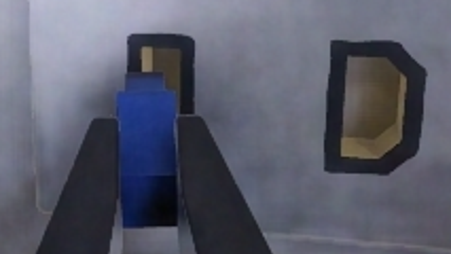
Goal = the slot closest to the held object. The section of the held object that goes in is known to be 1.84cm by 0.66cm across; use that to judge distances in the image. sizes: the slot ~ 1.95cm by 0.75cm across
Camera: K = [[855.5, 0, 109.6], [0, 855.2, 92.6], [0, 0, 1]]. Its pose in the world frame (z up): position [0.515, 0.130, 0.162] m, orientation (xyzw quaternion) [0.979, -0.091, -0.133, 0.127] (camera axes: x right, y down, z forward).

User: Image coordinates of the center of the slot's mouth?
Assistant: (160, 99)

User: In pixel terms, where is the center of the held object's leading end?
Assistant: (145, 117)

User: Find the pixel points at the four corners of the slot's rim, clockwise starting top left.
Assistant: (139, 46), (181, 48), (180, 151), (140, 148)

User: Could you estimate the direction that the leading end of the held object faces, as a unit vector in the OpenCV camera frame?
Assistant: [0.01, -0.48, 0.88]

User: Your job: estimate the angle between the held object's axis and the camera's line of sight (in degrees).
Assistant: 30°

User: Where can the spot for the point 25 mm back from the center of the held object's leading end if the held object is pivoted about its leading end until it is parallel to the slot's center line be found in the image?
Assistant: (112, 166)

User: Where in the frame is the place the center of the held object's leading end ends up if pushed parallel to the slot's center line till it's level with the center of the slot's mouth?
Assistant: (149, 111)

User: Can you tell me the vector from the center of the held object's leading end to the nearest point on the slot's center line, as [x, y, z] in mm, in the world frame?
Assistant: [2.5, 2.0, 0.0]

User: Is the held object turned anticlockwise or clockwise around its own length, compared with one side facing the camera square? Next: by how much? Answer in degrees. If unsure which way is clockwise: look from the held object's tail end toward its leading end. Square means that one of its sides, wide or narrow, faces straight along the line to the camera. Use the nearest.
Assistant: Clockwise, 2°

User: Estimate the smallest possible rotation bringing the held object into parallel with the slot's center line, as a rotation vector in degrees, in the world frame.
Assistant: [-15, -10, 0]

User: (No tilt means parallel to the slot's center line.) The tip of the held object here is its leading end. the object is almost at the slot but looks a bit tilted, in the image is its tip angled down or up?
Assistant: its tip is angled up.

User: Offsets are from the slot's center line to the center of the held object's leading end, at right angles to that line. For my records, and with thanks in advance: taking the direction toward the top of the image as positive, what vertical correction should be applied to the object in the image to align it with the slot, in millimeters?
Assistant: +2.4 mm

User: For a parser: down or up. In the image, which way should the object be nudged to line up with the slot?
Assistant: up

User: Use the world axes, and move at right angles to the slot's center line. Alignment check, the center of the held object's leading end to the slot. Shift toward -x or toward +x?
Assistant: +x

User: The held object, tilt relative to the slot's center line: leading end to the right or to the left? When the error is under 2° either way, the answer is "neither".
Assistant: Left

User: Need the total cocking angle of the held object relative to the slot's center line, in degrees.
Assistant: 18°
